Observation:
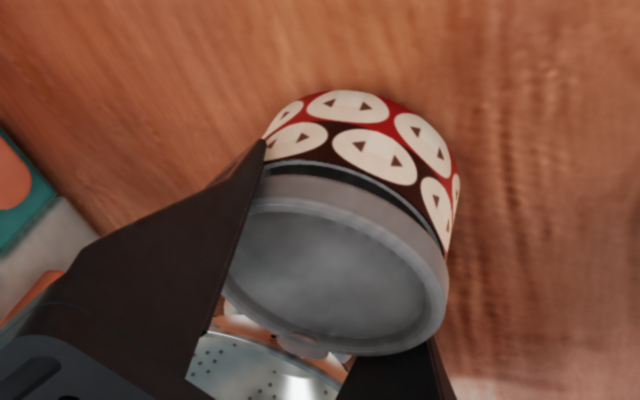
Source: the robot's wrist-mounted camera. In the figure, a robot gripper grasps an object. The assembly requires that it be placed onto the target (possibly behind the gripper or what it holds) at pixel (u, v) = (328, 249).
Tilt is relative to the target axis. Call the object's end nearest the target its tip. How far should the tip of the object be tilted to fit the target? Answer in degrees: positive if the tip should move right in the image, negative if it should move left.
+2°

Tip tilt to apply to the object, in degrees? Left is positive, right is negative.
-2°

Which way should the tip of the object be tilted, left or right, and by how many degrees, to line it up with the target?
Right, 2 degrees

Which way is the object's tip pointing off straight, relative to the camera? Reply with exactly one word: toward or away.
toward

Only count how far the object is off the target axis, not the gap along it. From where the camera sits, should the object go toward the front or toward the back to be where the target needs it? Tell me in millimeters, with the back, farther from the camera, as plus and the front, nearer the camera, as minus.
-3 mm

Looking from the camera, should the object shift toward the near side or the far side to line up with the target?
Near side

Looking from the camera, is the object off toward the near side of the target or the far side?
Far side
